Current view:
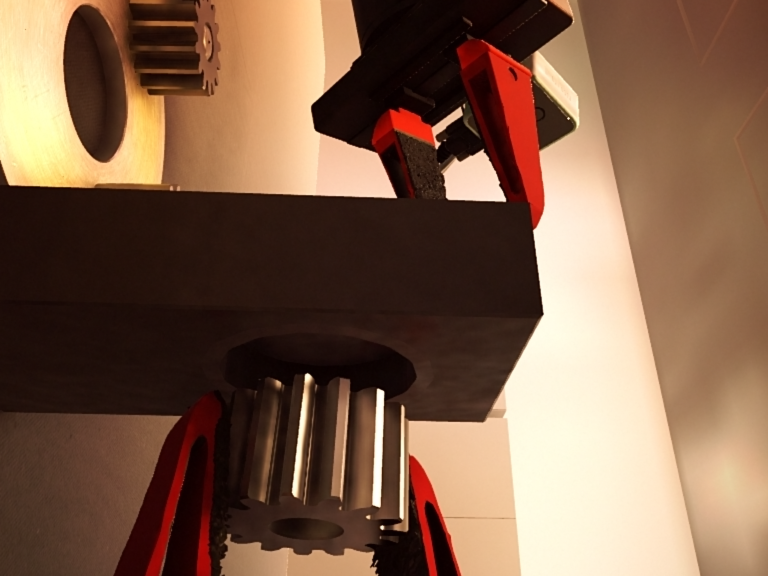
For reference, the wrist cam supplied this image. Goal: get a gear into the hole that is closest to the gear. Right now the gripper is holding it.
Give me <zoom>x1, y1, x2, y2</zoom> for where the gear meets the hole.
<zoom>150, 230, 470, 550</zoom>
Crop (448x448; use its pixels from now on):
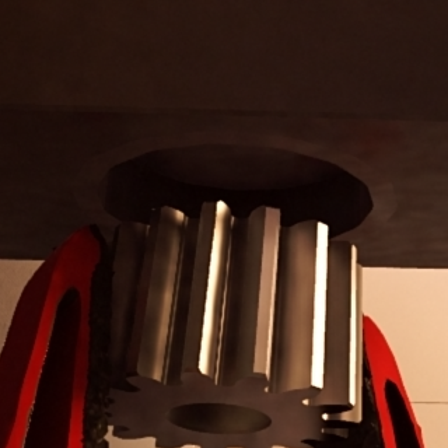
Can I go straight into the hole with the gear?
Not yet. Swing the gear's tail end 6.1° farther from the camera, pivoting on its leading end. Then slide it straight in.
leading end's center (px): (233,262)
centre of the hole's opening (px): (236,203)
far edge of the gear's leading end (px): (230,311)
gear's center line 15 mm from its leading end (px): (225,351)
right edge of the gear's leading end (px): (361,271)
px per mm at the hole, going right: 5.9
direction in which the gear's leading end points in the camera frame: [0.03, -0.81, 0.59]
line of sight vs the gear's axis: 65.3°
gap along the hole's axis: 10.5 mm
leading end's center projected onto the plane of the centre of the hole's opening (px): (237,202)
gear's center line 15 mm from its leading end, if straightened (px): (228,354)
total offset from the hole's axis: 0.7 mm
